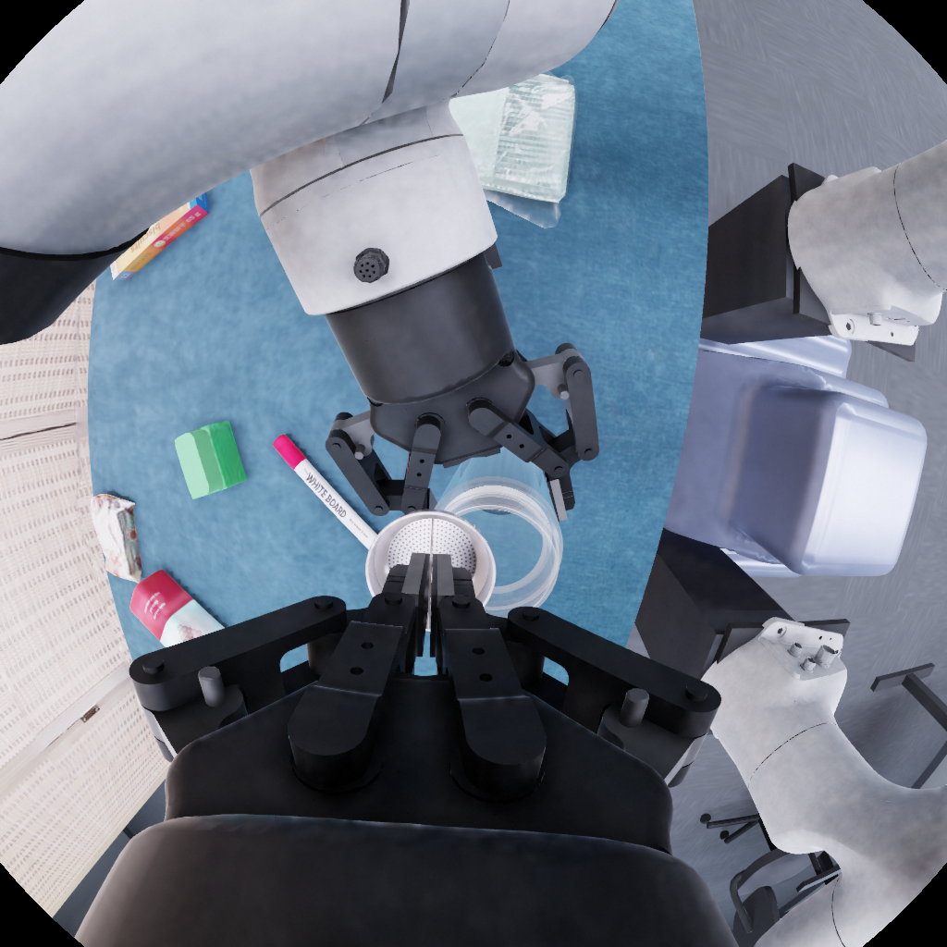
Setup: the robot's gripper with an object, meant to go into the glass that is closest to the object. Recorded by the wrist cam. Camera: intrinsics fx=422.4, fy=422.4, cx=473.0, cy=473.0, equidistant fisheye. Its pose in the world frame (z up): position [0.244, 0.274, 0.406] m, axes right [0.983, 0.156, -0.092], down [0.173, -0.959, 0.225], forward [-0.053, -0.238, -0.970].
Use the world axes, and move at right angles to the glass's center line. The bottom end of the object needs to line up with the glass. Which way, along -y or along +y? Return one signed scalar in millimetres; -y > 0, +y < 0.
4.3
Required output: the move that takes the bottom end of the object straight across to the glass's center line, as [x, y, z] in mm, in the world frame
[24.8, -4.3, 0.0]
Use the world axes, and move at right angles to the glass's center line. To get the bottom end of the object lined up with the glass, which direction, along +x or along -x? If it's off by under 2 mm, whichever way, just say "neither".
+x
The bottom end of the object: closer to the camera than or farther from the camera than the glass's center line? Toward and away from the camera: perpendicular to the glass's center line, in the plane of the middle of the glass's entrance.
closer
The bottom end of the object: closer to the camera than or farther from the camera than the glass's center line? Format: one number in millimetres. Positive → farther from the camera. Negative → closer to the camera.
-1.9
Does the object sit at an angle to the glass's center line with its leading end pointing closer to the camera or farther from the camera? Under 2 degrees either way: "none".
farther
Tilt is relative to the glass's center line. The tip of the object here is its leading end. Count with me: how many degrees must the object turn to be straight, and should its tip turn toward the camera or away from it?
6 degrees, toward the camera.
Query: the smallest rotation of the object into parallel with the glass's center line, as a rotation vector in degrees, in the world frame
[5, -8, 0]
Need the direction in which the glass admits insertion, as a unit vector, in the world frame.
[0.00, 0.00, -1.00]
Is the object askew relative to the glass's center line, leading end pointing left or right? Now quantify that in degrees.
7 degrees left
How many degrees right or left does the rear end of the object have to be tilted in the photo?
7° left.
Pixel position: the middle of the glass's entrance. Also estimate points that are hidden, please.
[490, 568]
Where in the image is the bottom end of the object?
[431, 561]
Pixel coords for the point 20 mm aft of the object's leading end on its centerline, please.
[429, 580]
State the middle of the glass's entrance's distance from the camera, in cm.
19.1 cm
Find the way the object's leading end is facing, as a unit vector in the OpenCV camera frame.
[-0.05, -0.16, 0.99]
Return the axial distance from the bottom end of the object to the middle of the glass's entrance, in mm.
12.9
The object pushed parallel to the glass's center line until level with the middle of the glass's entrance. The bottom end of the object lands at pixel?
[437, 549]
